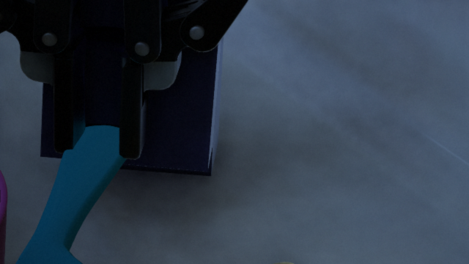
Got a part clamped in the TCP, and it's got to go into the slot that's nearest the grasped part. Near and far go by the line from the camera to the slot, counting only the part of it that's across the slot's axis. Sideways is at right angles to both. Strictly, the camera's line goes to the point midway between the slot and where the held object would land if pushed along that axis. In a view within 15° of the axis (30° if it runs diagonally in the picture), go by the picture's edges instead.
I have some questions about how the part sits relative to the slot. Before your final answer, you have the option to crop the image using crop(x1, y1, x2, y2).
crop(20, 100, 170, 250)
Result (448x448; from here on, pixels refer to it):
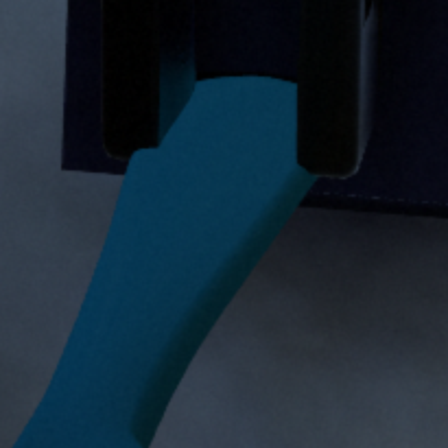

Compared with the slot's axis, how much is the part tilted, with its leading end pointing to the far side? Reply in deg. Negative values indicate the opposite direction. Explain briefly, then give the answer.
If it were straight, the part would be seen about 17° from end-on
It's seen about 22° from end-on
Its tail end leans 22 - 17 = 5° to the far side, so its leading end points to the near side
=> -5

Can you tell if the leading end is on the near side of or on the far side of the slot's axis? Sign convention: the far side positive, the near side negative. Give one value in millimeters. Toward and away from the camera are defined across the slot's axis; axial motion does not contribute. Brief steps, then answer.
Leading end at [261, 92], slot at [256, 106]
Gap along the axis ≈ 2.5 mm
Pushed straight in, it lands at [264, 87]
Its miss has a component of 21.0 px to the near side
Scale that way ≈ 7.42 px/mm
Offset = 21.0 / 7.42 = 2.8 mm
=> -2.8

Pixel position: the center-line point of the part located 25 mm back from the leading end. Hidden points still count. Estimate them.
[225, 161]

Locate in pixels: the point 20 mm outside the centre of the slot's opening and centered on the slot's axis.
[231, 148]

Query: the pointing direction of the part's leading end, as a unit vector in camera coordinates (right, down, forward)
[0.05, -0.33, 0.94]
